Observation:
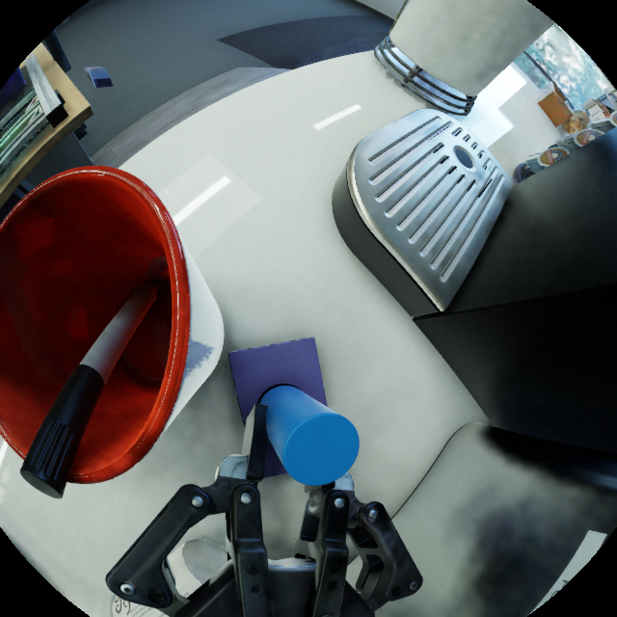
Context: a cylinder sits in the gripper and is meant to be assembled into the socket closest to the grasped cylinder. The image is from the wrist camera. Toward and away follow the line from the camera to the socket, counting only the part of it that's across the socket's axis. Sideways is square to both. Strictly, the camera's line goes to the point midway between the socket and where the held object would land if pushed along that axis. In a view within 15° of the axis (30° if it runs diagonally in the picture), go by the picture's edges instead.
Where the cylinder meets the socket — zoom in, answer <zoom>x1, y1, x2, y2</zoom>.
<zoom>240, 360, 370, 490</zoom>
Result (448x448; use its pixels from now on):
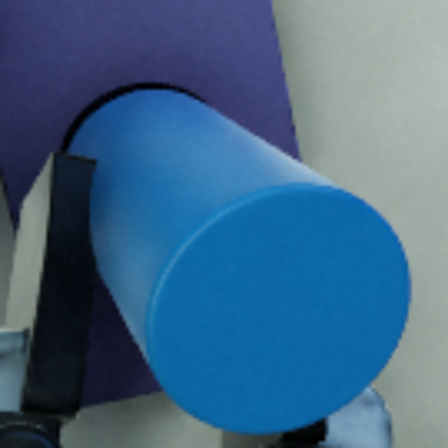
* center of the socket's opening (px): (148, 170)
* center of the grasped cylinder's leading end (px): (151, 175)
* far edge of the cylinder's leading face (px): (188, 248)
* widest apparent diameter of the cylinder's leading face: 178 px
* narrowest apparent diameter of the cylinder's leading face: 167 px
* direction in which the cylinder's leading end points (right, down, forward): [-0.31, 0.11, 0.94]
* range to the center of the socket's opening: 15.4 cm
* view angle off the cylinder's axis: 20°
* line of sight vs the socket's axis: 16°
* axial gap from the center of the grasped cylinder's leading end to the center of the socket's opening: 4.7 mm
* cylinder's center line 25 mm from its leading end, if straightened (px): (175, 222)
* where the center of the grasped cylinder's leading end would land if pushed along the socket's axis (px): (148, 168)

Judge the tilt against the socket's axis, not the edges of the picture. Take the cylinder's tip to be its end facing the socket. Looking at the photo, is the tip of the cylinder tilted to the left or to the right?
To the left.

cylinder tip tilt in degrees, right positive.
-5

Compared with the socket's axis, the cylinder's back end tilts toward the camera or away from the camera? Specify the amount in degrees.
3° away

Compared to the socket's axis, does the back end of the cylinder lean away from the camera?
yes

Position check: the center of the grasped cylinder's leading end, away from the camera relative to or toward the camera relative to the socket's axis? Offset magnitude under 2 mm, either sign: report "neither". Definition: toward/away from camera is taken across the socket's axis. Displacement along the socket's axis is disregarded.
neither
